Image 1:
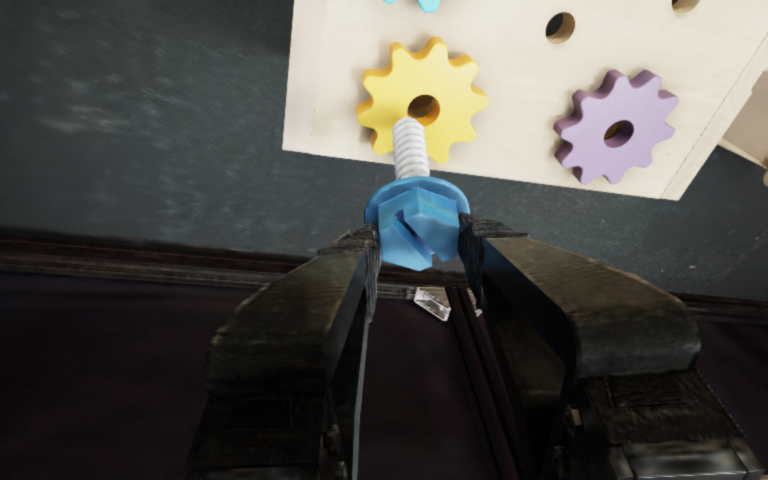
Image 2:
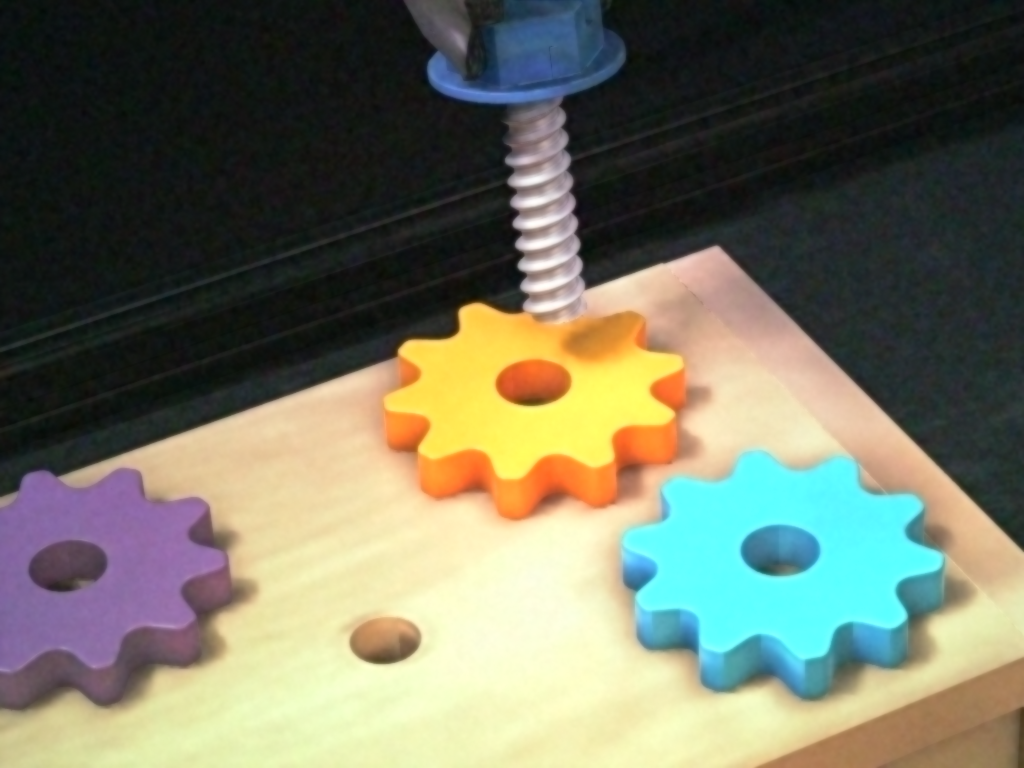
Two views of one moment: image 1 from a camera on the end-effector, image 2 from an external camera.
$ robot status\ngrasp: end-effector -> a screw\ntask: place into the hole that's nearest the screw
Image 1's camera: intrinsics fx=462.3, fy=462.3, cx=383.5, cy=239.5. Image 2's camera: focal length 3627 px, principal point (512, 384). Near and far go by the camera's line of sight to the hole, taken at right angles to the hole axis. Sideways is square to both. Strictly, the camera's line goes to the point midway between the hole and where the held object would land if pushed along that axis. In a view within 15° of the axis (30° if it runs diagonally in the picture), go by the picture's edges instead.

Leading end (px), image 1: (406, 128)
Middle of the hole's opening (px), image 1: (423, 111)
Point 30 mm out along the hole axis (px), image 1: (439, 144)
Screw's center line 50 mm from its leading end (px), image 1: (415, 223)
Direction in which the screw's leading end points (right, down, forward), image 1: [-0.03, -0.76, 0.65]
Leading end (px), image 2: (557, 311)
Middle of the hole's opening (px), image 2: (533, 381)
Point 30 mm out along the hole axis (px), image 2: (524, 244)
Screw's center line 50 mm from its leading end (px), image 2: (527, 46)
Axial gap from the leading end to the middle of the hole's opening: 9.6 mm
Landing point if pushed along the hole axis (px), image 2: (560, 354)
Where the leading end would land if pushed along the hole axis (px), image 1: (402, 118)

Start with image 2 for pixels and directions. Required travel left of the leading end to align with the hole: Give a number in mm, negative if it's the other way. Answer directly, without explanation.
+5.0

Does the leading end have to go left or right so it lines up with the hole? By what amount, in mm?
Left, 5.0 mm

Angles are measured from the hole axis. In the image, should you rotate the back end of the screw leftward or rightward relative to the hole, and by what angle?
Rightward, 3°

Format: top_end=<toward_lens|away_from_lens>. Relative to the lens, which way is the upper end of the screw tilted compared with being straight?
top_end=away_from_lens

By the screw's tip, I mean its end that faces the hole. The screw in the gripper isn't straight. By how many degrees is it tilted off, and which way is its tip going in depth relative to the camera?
12°, tip toward the camera

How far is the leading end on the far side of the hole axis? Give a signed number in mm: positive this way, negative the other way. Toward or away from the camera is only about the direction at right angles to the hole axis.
+7.5

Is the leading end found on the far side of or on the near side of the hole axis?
Far side

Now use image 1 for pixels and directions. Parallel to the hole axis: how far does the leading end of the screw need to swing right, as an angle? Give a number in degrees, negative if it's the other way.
-9

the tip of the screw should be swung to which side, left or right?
left
